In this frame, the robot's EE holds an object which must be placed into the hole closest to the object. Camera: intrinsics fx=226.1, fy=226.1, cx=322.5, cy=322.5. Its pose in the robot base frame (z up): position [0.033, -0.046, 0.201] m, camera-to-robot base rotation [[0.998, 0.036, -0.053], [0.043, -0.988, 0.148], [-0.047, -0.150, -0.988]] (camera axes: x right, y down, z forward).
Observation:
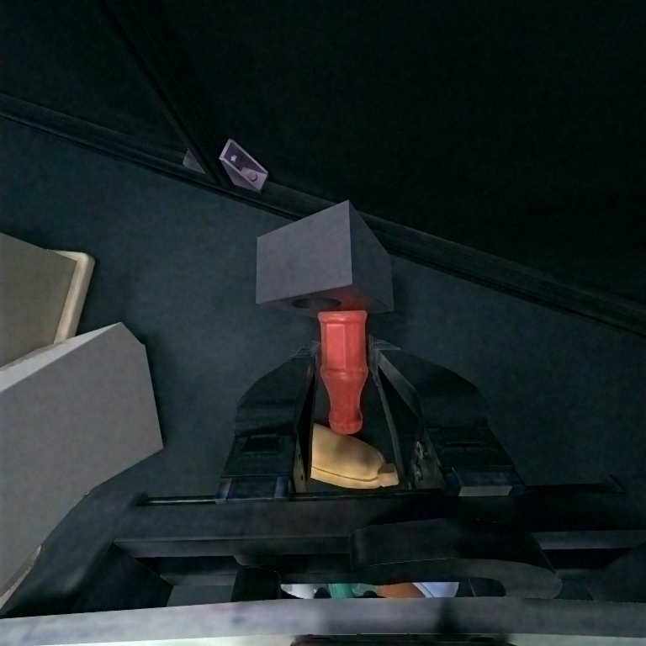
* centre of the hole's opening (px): [316, 303]
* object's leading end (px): [342, 311]
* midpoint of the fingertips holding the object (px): [342, 344]
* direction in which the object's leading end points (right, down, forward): [-0.04, -1.00, -0.05]
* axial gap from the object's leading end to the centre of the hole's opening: 5.1 mm
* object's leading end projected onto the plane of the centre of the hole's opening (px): [341, 303]
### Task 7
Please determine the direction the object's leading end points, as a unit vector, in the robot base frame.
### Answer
[-0.07, 0.98, 0.20]
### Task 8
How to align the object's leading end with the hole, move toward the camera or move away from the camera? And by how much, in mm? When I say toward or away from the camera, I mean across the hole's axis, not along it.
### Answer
Unclear from this view: probably between 4.0 mm toward and 8.0 mm away. I'd look again from closer, or from another side.
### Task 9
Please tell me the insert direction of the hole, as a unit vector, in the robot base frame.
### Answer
[-0.07, 1.00, 0.00]
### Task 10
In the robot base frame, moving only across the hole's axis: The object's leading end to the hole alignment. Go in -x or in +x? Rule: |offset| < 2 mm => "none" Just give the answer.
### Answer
-x
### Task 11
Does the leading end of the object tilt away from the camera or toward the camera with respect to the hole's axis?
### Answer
toward
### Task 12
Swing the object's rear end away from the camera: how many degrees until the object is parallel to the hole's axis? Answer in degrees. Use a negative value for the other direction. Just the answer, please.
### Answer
-12
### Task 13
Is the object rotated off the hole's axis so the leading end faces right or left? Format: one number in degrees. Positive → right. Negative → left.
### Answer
-1
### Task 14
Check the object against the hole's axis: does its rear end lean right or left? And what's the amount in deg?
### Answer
right, 1°
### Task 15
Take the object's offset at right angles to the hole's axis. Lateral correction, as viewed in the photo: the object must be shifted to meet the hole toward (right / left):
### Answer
Left
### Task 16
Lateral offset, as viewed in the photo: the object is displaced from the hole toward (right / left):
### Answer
Right
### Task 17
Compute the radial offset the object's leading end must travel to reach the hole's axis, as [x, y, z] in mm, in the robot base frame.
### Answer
[-16.1, -1.1, -0.2]
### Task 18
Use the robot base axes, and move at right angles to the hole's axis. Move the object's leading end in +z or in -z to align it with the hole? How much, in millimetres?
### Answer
Hard to tell from this view: somewhere between 7.0 mm -z and 5.0 mm +z. I'd look again from closer, or from another side.
